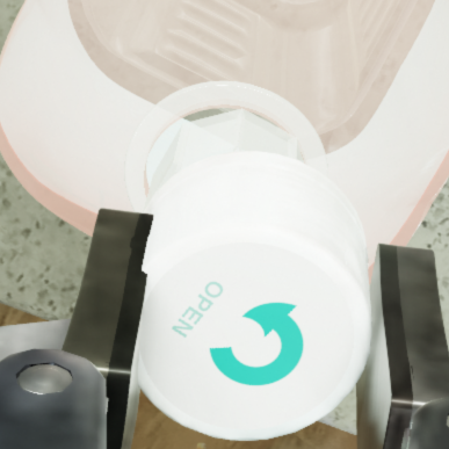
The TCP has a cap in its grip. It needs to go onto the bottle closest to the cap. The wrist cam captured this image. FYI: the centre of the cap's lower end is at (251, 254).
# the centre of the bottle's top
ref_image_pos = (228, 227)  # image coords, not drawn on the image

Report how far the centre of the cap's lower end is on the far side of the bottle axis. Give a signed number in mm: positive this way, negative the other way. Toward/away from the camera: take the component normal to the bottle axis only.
-3.9
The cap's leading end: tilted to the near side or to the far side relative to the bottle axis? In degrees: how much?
Near side, 1 degree
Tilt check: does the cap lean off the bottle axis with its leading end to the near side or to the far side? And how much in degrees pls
Near side, 1 degree
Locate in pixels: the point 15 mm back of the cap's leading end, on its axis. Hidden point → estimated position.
(247, 306)
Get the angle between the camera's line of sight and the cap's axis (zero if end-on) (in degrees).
25 degrees
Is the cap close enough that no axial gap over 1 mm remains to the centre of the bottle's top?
No
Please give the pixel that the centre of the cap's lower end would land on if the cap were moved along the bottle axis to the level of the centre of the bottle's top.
(255, 205)
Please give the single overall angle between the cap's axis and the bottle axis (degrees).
1 degree
